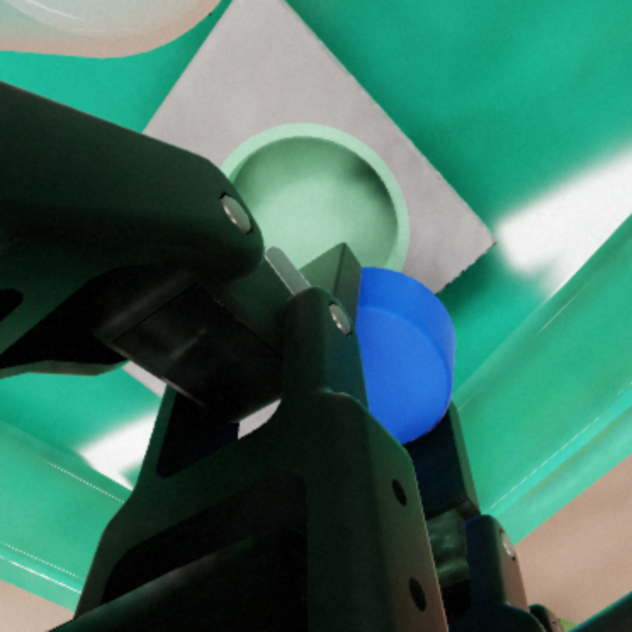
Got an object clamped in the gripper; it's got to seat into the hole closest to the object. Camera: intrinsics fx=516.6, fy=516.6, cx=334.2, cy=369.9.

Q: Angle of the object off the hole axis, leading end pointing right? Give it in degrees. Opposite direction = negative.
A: 7
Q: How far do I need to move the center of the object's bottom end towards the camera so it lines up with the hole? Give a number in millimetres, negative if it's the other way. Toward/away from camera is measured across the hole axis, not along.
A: 20.3
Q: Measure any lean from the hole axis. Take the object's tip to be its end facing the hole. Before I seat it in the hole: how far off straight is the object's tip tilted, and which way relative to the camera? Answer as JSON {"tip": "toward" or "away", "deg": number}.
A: {"tip": "toward", "deg": 7}
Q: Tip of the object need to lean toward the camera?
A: No
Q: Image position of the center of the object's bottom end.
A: [373, 342]
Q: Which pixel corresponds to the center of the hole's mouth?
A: [305, 236]
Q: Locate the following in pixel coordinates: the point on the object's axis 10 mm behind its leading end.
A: [365, 365]
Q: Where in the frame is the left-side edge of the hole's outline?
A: [215, 219]
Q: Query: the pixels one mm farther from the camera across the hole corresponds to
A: 4.4
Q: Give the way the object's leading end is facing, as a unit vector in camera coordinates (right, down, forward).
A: [0.22, -0.56, 0.80]
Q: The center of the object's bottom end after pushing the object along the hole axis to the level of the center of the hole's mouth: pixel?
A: [373, 333]
